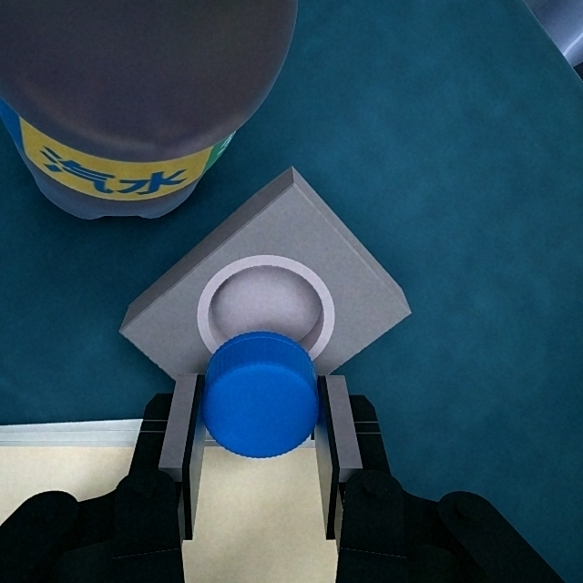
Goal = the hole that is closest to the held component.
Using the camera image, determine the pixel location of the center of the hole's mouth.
(266, 318)

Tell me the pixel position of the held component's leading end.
(260, 379)

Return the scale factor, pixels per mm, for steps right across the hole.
3.6

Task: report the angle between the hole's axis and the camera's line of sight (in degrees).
28°

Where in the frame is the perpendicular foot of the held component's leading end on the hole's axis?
(266, 325)

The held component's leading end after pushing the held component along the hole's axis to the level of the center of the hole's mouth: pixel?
(260, 371)

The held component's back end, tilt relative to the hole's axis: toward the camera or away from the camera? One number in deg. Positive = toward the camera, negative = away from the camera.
0

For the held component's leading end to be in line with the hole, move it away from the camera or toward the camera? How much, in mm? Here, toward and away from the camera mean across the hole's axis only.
toward, 17.0 mm

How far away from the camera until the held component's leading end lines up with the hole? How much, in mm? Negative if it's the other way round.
-17.0

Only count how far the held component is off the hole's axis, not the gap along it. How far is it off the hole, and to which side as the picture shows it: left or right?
1.3 mm to the left

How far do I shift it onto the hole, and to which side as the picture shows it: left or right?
1.3 mm to the right

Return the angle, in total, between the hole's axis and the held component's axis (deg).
1°
